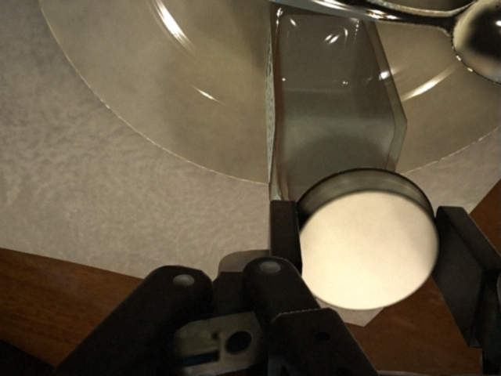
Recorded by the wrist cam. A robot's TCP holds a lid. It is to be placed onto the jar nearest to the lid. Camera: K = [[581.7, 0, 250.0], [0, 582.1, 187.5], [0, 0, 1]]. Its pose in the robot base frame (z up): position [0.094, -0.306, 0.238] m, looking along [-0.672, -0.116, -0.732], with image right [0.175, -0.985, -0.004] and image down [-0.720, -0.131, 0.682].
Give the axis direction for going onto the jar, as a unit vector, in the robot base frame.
[0.00, 0.00, -1.00]
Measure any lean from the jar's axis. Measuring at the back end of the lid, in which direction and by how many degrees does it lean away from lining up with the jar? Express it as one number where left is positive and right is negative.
-3°
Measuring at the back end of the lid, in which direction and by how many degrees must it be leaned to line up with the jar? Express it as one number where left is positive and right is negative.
+3°
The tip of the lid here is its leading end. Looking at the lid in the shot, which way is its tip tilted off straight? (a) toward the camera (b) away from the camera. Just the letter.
b
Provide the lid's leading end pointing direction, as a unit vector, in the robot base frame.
[-0.25, -0.05, -0.97]
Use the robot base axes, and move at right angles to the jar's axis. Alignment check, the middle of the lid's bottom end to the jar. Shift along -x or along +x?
-x
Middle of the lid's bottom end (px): (359, 232)
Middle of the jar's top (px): (342, 216)
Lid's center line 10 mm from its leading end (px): (365, 251)
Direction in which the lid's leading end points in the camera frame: [0.01, -0.47, 0.88]
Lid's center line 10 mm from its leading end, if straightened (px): (364, 258)
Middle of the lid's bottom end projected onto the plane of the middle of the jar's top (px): (356, 214)
